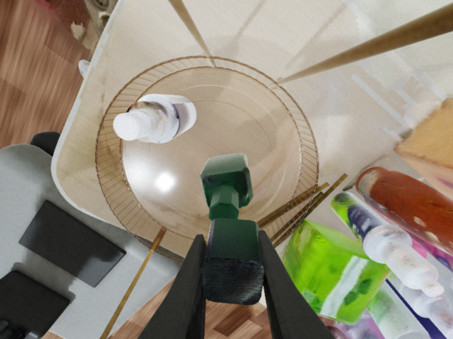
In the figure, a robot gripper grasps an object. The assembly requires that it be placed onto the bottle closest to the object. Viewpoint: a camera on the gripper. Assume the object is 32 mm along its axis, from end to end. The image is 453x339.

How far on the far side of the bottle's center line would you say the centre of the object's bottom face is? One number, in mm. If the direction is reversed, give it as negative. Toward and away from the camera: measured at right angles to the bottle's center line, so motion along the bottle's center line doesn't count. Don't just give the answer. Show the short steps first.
Leading end at [233, 239], bottle at [223, 214]
Gap along the axis ≈ 28.2 mm
Pushed straight on, it lands at [234, 214]
Its miss has a component of 0.9 px to the near side
Scale that way ≈ 1.13 px/mm
Offset = 0.9 / 1.13 = 0.8 mm
So: -0.8
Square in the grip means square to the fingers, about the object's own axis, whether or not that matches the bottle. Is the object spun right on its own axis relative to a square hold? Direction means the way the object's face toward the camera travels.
yes
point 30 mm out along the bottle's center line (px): [220, 241]
